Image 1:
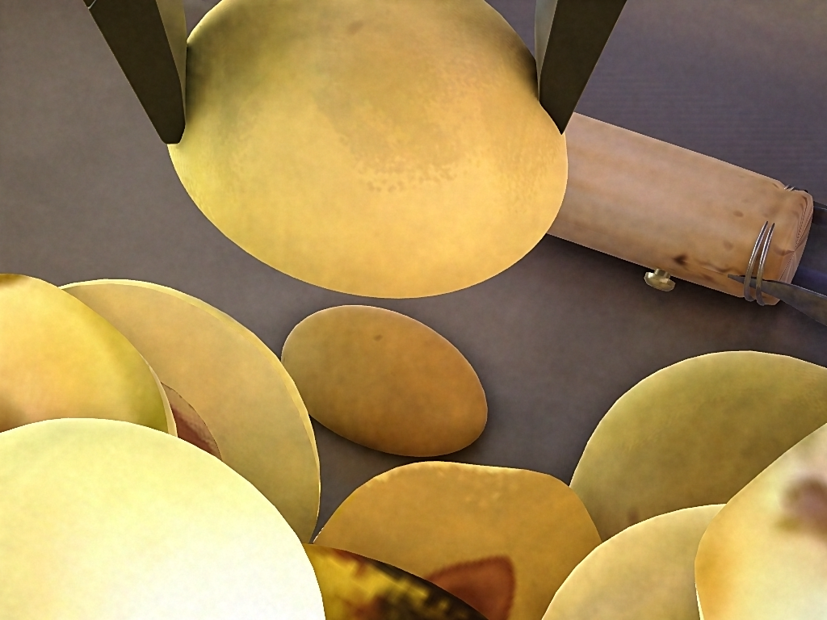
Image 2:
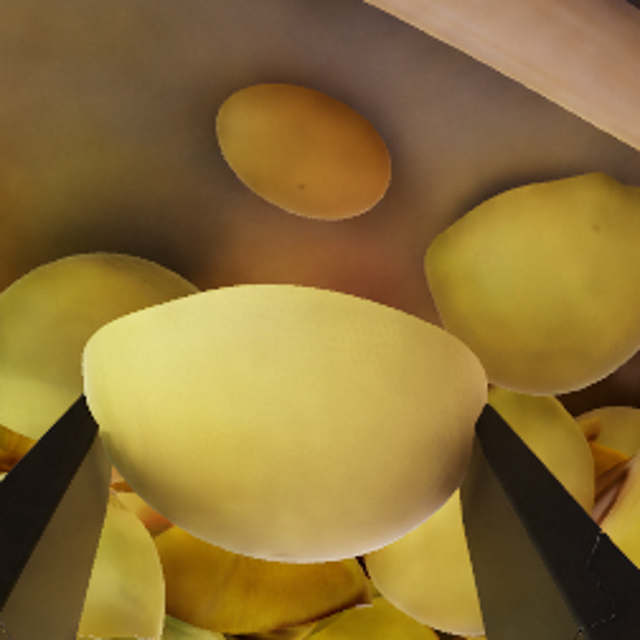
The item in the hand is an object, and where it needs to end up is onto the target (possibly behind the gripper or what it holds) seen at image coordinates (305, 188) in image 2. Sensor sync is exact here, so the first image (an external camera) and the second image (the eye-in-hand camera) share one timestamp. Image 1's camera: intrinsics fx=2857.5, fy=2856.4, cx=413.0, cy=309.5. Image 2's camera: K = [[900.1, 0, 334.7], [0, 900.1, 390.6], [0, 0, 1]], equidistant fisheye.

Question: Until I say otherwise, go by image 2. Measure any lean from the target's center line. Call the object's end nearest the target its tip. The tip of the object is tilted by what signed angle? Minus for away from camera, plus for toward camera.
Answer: +11°

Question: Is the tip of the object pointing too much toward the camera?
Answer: Yes

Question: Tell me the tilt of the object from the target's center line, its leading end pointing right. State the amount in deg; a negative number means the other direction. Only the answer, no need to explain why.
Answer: +1

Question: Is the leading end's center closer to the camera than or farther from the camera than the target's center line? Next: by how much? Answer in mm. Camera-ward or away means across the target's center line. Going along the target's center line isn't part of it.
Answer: Closer, 0.3 mm

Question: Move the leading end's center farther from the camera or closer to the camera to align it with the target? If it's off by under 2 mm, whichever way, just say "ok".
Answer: ok

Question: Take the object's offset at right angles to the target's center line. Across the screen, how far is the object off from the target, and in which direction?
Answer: 3.7 mm to the left
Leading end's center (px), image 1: (364, 143)
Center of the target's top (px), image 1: (382, 341)
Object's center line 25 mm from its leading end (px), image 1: (365, 51)
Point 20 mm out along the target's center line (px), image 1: (384, 263)
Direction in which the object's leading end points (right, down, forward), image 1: [-0.02, 0.54, 0.84]
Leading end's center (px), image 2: (290, 385)
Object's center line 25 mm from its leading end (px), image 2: (291, 530)
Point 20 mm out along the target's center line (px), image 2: (307, 260)
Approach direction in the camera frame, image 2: [-0.05, -0.82, 0.58]
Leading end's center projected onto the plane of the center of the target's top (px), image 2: (286, 188)
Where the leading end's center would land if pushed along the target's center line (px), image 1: (361, 341)

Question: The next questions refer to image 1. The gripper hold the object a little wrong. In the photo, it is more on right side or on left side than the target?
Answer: Left side
